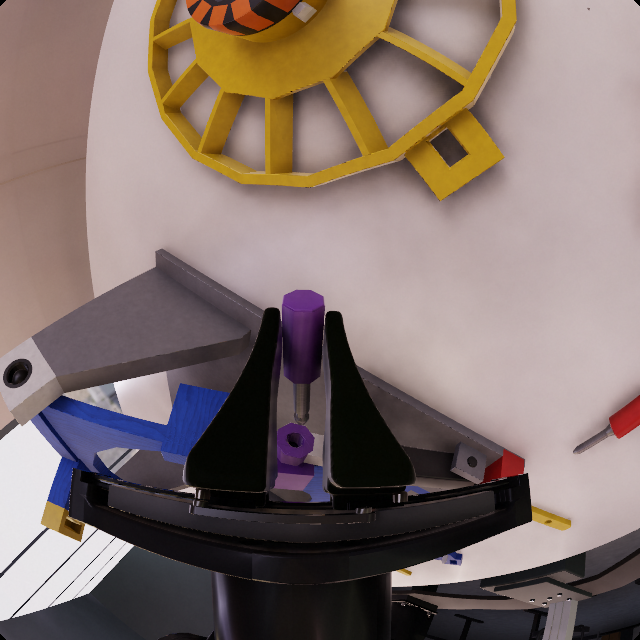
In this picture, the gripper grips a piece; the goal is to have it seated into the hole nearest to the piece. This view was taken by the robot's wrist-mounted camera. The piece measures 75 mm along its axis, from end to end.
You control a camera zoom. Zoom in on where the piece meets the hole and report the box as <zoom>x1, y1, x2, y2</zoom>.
<zoom>260, 370, 360, 470</zoom>
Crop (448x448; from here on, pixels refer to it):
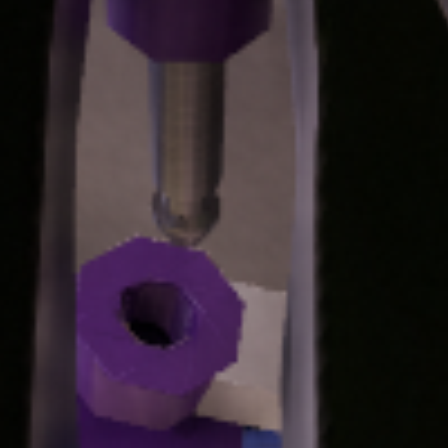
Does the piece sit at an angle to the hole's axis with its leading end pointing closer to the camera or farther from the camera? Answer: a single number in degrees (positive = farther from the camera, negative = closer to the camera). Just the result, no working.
-1
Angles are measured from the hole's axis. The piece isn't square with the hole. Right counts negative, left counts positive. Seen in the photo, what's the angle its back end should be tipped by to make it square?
-13°
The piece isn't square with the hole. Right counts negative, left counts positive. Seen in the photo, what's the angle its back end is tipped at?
13°
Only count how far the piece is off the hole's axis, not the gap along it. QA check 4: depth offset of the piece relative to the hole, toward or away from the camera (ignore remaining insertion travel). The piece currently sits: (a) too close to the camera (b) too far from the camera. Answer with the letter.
b
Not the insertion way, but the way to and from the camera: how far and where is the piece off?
2 mm too far from the camera
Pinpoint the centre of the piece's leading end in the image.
(186, 235)
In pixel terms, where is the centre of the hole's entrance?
(159, 314)
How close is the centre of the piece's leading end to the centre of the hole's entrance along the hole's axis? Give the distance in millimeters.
17 mm
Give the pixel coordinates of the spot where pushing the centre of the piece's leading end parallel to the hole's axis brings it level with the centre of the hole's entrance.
(157, 302)
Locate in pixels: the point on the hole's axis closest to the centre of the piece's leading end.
(188, 248)
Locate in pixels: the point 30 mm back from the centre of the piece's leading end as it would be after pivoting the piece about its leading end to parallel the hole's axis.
(249, 85)
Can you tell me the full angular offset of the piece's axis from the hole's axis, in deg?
13°
